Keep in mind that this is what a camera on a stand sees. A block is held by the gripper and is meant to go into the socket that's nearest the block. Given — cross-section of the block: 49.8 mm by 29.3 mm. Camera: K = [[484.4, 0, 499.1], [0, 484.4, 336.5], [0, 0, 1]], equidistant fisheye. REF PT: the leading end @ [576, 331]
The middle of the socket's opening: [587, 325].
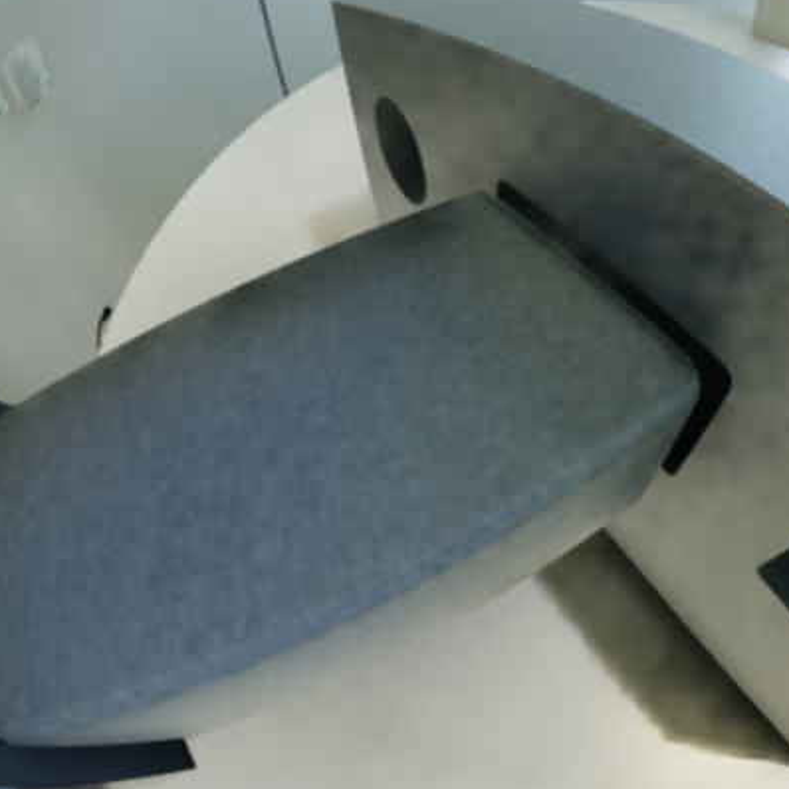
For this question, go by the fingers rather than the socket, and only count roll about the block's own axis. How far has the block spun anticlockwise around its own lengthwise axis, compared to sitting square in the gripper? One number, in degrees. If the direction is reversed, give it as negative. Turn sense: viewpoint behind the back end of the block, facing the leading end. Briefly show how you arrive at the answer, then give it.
Across its leading end, its midline runs from [497, 255] to [678, 433]
Square in the fingers, that would run from [497, 252] to [677, 435]
So it's rolled about 2° anticlockwise
Answer: 2
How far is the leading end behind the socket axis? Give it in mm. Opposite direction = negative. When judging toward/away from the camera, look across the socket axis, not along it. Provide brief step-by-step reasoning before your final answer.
Leading end at [576, 331], socket at [587, 325]
Gap along the axis ≈ 2.2 mm
Pushed straight in, it lands at [587, 324]
Its miss has a component of 0.2 px toward the viewer
Scale that way ≈ 3.03 px/mm
Offset = 0.2 / 3.03 = 0.1 mm
Answer: -0.1
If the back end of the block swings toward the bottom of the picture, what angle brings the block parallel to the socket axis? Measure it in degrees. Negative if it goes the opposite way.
2
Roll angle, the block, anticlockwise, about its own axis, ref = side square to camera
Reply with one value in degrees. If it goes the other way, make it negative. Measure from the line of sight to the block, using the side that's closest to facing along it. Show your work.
Across its leading end, its midline runs from [497, 255] to [678, 433]
Square to the camera, that would run from [509, 207] to [640, 456]
So it's rolled about 33° anticlockwise
Answer: 33
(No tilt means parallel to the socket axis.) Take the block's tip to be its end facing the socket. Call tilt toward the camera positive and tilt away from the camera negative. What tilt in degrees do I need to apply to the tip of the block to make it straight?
+2°
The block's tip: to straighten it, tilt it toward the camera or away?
Toward, by 2°.
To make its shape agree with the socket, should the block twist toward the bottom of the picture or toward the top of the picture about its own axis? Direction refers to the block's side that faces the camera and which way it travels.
down
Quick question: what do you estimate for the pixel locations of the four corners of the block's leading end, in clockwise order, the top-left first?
[496, 188], [712, 368], [652, 478], [498, 310]
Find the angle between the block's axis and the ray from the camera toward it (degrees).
60
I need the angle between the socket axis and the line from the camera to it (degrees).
61
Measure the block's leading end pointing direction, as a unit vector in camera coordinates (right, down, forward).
[0.84, -0.41, 0.36]
